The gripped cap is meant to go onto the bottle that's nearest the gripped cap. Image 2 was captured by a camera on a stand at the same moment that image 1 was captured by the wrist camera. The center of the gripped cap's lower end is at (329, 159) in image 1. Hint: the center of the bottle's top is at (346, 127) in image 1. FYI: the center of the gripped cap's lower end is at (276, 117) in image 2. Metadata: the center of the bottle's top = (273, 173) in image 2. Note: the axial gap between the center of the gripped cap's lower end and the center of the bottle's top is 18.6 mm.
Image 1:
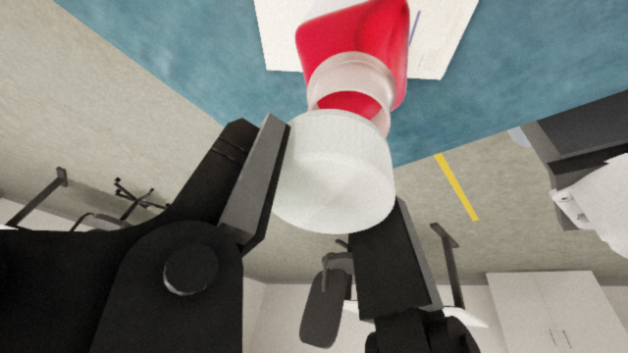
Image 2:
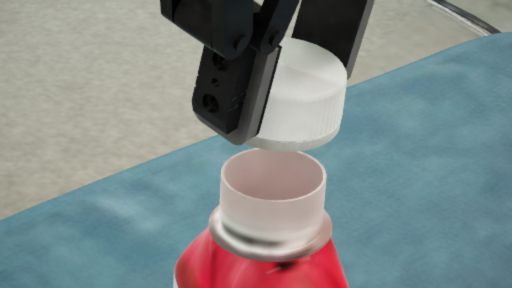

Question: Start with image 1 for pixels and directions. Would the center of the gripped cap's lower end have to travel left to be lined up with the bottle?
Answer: no
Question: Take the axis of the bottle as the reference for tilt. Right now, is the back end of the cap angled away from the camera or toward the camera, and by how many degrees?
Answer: Toward the camera, 4 degrees
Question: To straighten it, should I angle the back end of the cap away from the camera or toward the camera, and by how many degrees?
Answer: Away from the camera, 4 degrees
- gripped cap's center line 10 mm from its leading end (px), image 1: (327, 181)
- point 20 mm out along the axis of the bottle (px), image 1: (341, 164)
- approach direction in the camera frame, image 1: [0.17, -0.79, 0.59]
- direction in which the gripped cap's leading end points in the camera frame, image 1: [0.13, -0.75, 0.64]
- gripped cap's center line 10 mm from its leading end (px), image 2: (280, 91)
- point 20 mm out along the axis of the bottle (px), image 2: (276, 120)
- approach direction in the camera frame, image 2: [-0.03, 0.85, 0.52]
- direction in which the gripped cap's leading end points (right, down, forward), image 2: [-0.10, 0.83, 0.55]
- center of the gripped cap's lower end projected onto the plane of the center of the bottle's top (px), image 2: (274, 166)
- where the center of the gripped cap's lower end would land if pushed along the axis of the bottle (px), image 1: (335, 126)
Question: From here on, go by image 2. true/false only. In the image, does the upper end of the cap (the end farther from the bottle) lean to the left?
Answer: false
